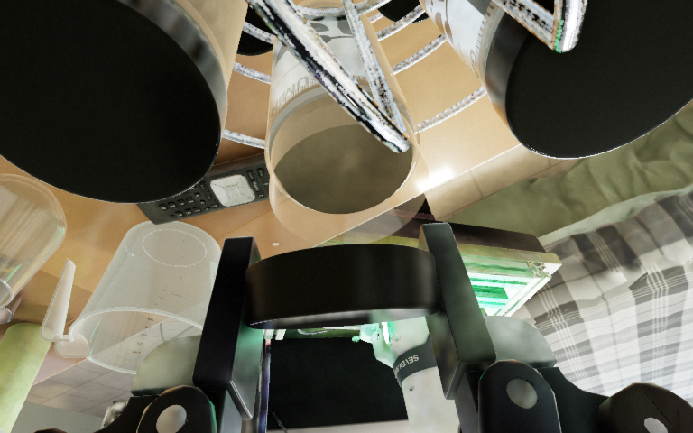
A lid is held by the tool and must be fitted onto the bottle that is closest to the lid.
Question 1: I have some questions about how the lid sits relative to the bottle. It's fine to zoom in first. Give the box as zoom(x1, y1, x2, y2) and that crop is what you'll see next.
zoom(110, 0, 500, 390)
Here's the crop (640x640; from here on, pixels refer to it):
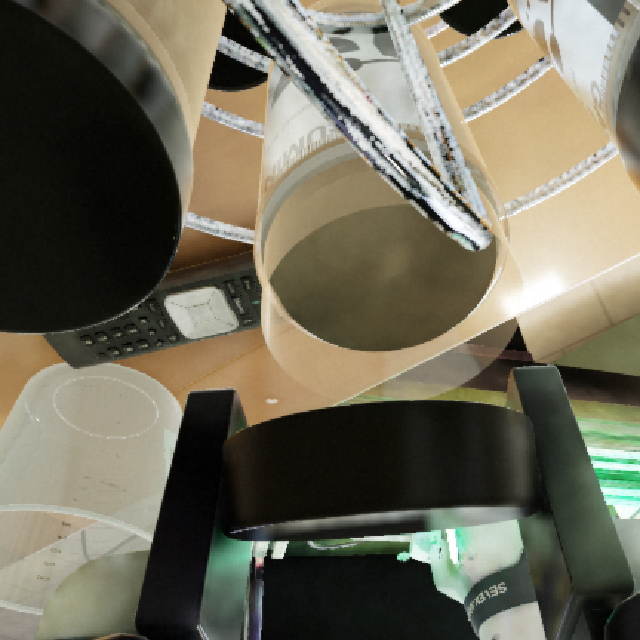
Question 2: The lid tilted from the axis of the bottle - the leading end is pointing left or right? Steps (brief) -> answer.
Leading end at (378, 441)
10 mm back along its center line: (383, 509)
If it were straight, that would be at (385, 500)
The difference has a component of 3.7 px left
At about 7.1 px/mm, that's 3.7 / 7.1 = 0.5 mm
Its back end leans asin(0.5 / 10) = 3° that way, so its leading end points right
Final answer: right
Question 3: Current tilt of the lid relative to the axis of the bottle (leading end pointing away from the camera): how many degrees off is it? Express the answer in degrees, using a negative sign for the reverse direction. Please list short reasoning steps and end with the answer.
If it were straight, the lid would be seen about 54° from end-on
It's seen about 78° from end-on
Its back end leans 78 - 54 = 24° away from the camera, so its leading end points towards the camera
Final answer: -24
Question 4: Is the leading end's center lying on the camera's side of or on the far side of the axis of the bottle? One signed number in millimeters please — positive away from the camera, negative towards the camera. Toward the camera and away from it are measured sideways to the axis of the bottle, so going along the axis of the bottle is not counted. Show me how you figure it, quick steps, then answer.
Leading end at (378, 441), bottle at (386, 272)
Gap along the axis ≈ 25.1 mm
Pushed straight on, it lands at (365, 327)
Its miss has a component of 51.4 px away from the camera
Scale that way ≈ 4.45 px/mm
Offset = 51.4 / 4.45 = 11.6 mm
Final answer: 11.6
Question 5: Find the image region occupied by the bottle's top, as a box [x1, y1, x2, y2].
[271, 169, 496, 351]
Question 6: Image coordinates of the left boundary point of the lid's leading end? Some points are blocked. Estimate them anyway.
(228, 454)
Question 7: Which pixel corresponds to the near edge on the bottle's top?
(374, 169)
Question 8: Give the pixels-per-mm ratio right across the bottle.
6.1
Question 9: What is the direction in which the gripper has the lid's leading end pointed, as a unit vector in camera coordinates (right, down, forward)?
[-0.08, -0.94, 0.34]
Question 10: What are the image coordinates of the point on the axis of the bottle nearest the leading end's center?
(405, 386)
